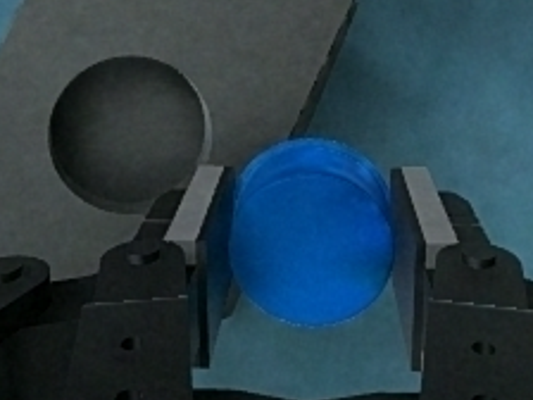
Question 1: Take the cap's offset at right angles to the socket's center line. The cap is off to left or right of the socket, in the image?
Right

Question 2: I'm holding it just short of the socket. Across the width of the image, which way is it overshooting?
To the right.

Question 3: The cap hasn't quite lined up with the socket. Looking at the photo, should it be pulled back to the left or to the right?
It should be pulled back to the left.

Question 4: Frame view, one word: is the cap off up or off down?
down

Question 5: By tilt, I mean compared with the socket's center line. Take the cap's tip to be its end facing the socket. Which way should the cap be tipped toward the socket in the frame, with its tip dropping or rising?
dropping

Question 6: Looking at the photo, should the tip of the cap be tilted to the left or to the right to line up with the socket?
To the left.
